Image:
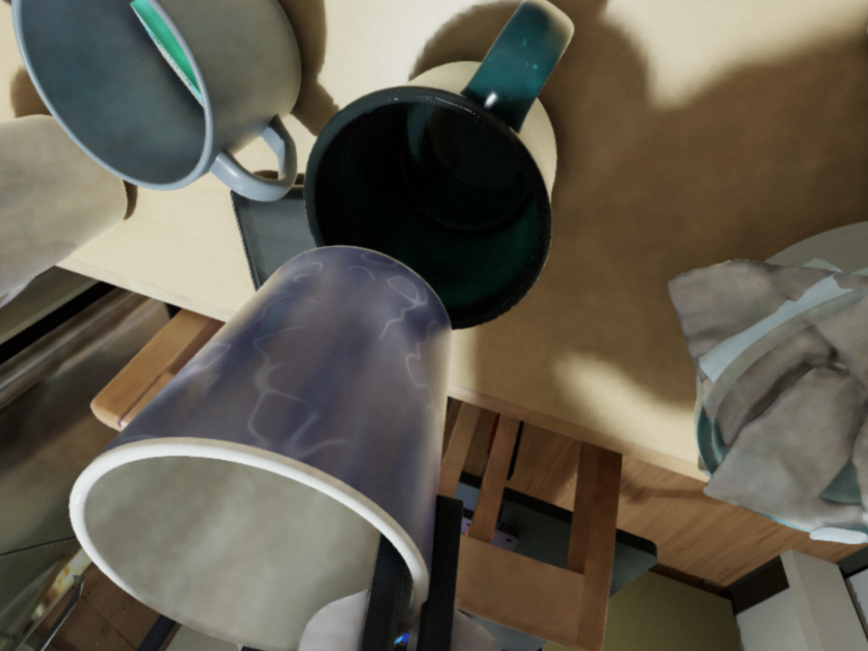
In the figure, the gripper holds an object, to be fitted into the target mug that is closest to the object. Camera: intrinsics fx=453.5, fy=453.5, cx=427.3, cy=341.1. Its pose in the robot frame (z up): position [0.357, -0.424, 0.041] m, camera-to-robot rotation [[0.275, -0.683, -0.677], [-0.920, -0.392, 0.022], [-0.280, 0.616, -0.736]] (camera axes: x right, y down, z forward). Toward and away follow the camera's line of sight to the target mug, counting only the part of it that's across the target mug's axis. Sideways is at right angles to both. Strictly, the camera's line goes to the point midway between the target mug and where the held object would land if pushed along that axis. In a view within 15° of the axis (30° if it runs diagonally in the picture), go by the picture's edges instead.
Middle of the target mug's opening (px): (420, 230)
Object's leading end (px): (355, 337)
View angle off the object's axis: 37°
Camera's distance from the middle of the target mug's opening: 19.0 cm
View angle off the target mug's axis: 31°

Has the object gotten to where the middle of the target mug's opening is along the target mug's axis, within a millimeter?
No
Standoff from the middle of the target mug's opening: 41.3 mm
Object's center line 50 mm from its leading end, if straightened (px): (290, 437)
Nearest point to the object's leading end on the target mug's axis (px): (384, 282)
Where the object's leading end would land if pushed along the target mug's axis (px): (392, 281)

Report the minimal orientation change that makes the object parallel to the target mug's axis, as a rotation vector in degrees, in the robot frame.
[-7, -8, 0]

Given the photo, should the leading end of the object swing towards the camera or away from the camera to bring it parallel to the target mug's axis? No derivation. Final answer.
Towards

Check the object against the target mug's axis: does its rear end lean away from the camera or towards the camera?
Towards

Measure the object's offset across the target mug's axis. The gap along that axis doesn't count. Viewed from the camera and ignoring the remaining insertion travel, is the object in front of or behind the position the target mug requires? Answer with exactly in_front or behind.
behind

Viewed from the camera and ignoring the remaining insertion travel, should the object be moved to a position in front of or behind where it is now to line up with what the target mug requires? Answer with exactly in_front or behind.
in_front

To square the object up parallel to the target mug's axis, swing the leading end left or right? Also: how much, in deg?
Right, 5°

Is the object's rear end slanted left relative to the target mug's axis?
No

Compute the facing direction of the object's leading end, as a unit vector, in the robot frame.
[-0.15, 0.13, -0.98]

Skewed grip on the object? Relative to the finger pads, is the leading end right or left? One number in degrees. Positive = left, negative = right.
-2

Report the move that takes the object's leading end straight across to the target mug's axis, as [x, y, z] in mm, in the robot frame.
[29.8, -5.3, 0.0]
